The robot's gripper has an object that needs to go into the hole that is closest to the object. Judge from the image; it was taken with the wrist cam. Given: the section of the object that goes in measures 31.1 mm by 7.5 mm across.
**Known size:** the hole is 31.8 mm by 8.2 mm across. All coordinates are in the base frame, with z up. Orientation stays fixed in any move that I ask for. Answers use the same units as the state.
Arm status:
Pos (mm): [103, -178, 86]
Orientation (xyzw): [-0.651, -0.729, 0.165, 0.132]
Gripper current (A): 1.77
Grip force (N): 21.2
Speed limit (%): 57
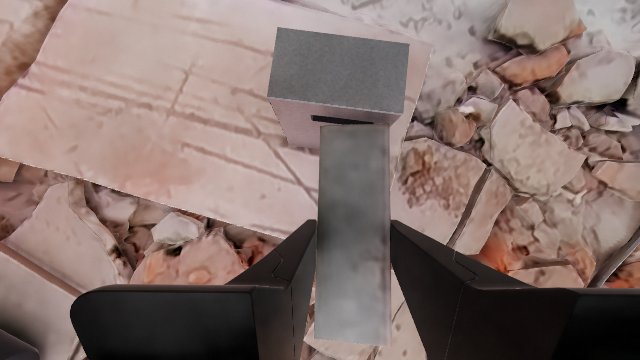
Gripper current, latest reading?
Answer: 1.77 A
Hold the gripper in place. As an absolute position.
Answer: [103, -178, 86]
